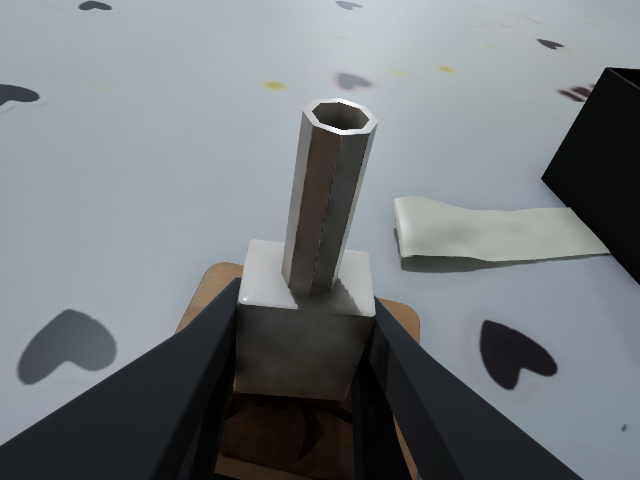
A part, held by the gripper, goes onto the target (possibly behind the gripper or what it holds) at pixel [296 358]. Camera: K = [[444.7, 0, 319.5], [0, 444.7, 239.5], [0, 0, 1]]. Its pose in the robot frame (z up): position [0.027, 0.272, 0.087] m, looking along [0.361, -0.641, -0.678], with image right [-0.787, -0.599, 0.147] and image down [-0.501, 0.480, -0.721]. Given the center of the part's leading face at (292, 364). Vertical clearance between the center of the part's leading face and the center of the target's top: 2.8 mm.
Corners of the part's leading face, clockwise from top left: (244, 329), (343, 338), (345, 402), (233, 393)
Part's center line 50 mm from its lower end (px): (317, 236)
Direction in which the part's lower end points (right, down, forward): [-0.15, 0.72, 0.67]
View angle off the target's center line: 32°
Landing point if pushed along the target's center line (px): (291, 369)

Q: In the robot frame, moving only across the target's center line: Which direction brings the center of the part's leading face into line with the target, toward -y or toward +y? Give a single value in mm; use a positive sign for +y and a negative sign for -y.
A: -3.8

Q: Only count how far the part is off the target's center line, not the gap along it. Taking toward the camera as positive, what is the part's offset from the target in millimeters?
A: 3.9 mm

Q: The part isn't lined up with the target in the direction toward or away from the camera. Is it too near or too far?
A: Too near

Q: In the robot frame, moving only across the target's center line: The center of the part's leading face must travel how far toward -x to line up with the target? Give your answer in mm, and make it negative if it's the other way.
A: -1.2

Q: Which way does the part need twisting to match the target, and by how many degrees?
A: Clockwise, 10°

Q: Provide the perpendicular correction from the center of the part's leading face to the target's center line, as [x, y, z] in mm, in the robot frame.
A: [1.2, -3.8, 0.0]

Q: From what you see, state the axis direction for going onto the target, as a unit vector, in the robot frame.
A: [0.00, 0.00, -1.00]

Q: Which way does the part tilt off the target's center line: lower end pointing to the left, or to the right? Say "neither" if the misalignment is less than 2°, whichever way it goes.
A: neither

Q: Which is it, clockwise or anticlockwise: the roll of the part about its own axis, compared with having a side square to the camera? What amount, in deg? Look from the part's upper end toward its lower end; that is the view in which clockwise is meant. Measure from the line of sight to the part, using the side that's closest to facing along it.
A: Anticlockwise, 7°

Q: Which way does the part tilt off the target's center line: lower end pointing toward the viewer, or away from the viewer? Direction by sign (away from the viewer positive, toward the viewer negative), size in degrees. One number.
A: 0

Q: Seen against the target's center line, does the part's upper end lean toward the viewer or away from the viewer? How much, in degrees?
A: 0°

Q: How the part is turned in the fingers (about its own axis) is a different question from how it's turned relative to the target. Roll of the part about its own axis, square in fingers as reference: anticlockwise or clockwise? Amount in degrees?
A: Anticlockwise, 1°
